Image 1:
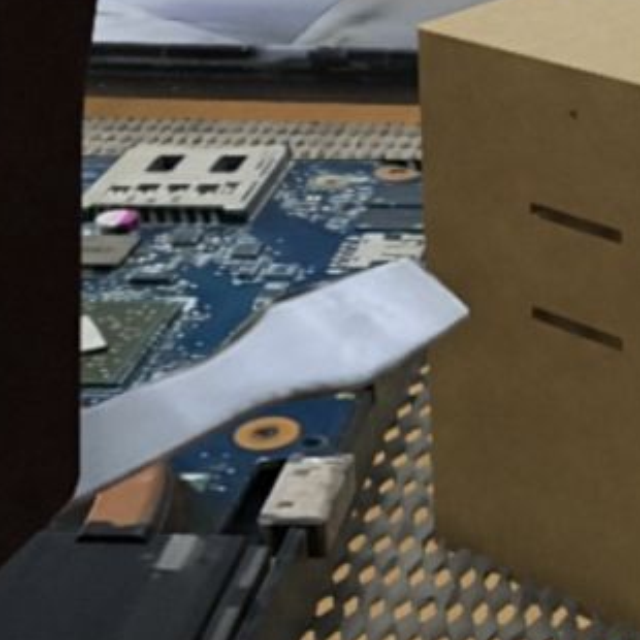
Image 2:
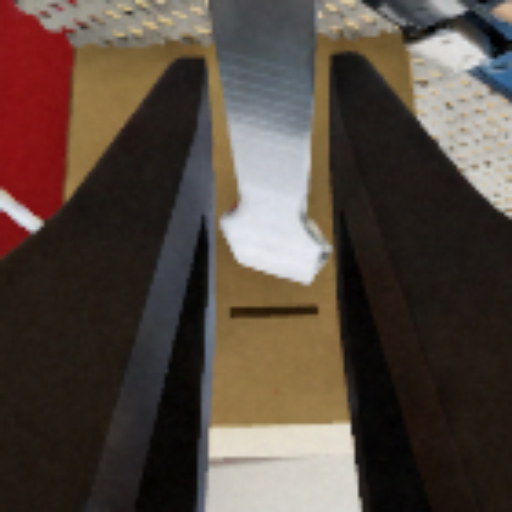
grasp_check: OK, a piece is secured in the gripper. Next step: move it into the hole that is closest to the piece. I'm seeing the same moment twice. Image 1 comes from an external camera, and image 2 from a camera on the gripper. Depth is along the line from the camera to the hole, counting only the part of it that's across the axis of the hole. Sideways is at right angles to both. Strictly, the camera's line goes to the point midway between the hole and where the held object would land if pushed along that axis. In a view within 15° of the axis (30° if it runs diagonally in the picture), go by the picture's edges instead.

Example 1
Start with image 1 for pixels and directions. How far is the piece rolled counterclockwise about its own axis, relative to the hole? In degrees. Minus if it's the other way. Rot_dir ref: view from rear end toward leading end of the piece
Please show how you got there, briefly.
Across its leading end, its midline runs from (411, 258) to (478, 310)
Matched to the hole, that would run from (409, 271) to (479, 296)
So it's rolled about 18° clockwise
Answer: -18
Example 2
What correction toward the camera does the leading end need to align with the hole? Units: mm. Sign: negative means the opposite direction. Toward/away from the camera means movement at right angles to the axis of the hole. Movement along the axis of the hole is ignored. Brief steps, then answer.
Image 1: leading end at (444, 283), hole at (575, 222)
Image 2: leading end at (275, 272), hole at (273, 311)
Let g be the gap along the axis, d the offset away from image 1's camera, and s the offset downward in image 1
s ≈ -0.2 mm
In image 1 it looks 14.6 mm out along the axis: 0.72 g + 0.7 d = 14.6
In image 2 it looks 0.6 mm across the axis (right is positive): 0.85 d - 0.53 s = 0.6
Solving: g = 19.7 mm, d = 0.6 mm
Answer: +0.6
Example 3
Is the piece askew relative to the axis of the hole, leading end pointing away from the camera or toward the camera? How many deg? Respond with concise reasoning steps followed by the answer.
Leading end at (444, 283)
30 mm back along its center line: (205, 398)
If it were straight, that would be at (205, 399)
The difference has a component of 1.2 px toward the camera
At about 6.28 px/mm, that's 1.2 / 6.28 = 0.2 mm
Its rear end leans asin(0.2 / 30) = 0° that way
Answer: 0°
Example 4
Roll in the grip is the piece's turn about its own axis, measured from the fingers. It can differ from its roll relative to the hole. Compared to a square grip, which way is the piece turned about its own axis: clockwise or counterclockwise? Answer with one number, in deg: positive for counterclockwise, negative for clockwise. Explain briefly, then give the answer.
Across its leading end, its midline runs from (411, 258) to (478, 310)
Square in the fingers, that would run from (409, 271) to (479, 296)
So it's rolled about 18° clockwise
Answer: -18
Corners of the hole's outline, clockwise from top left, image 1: (529, 201), (622, 231), (622, 245), (530, 215)
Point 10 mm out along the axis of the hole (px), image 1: (513, 252)
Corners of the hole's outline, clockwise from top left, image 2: (228, 307), (318, 305), (318, 315), (228, 317)
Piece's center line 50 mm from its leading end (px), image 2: (266, 125)
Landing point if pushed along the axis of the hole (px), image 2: (277, 311)
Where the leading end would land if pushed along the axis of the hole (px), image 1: (571, 222)
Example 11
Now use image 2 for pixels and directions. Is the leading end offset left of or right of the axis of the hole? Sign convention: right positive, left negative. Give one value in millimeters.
+0.6
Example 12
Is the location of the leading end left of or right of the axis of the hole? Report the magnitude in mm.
Right, 0.6 mm
